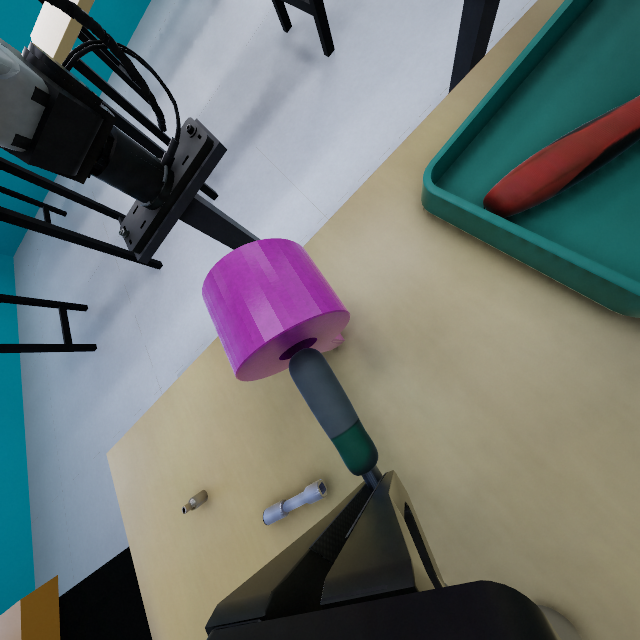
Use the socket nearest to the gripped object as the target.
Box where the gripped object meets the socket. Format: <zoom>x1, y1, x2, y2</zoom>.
<zoom>200, 330, 430, 560</zoom>
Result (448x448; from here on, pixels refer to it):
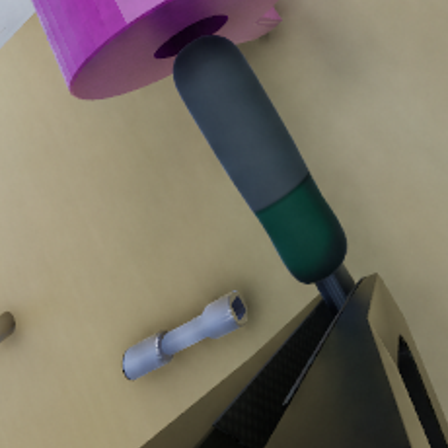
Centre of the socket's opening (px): (192, 37)
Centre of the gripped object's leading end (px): (193, 42)
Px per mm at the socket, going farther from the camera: 0.8
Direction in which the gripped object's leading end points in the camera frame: [-0.52, -0.80, 0.30]
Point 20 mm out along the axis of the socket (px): (224, 95)
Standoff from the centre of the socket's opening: 1.2 mm
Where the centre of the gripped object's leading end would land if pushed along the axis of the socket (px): (191, 39)
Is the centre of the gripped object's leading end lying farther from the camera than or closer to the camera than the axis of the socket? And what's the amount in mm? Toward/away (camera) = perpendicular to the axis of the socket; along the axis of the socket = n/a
Hard to tell from this view: somewhere between 5.0 mm closer and 6.0 mm farther. A closer look or another angle would help.
